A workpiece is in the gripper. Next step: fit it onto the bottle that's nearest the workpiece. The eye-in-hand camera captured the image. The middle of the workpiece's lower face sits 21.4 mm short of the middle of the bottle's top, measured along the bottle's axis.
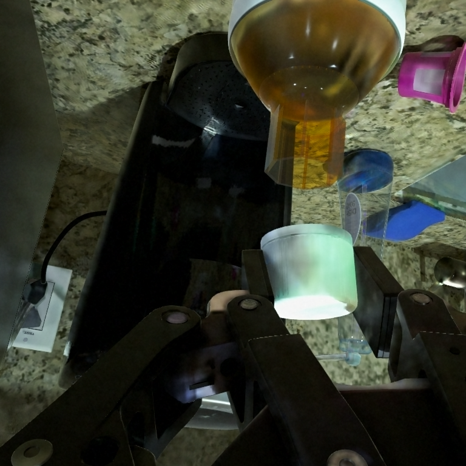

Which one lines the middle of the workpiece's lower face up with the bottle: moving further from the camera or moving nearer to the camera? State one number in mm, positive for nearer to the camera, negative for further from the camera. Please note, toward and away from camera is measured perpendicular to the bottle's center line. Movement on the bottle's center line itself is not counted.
9.5
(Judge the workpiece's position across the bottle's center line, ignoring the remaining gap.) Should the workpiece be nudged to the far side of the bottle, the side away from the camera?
No
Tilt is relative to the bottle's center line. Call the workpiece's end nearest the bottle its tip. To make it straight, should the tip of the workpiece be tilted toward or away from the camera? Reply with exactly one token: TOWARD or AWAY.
TOWARD
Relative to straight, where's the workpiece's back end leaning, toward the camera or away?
It's leaning toward the camera.
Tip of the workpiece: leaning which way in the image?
Left
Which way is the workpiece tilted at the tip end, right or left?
Left
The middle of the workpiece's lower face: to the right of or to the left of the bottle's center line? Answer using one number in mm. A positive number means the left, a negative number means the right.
-3.2
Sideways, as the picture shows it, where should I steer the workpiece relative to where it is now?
Further left
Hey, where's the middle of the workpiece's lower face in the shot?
(305, 241)
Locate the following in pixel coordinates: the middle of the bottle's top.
(302, 173)
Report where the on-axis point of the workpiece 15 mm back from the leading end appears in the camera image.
(307, 282)
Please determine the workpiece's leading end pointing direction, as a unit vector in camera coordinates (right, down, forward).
[0.02, -0.92, 0.39]
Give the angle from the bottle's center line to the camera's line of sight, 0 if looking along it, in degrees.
63.9°
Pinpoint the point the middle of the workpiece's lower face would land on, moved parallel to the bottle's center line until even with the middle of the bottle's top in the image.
(310, 185)
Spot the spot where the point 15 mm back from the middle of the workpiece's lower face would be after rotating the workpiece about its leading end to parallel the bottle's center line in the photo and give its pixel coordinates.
(301, 282)
